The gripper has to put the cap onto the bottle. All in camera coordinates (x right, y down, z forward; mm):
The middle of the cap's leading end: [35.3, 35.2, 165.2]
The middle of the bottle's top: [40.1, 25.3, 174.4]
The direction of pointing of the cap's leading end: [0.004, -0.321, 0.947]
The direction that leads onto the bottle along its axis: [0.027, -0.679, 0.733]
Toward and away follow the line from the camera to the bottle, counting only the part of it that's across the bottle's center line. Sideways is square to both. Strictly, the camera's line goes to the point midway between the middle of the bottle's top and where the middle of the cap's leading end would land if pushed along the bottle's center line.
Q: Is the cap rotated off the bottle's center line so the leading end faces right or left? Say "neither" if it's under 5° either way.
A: left
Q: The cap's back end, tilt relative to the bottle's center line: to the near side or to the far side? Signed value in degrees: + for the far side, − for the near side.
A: -23.2
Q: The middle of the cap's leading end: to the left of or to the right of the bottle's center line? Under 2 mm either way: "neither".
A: left
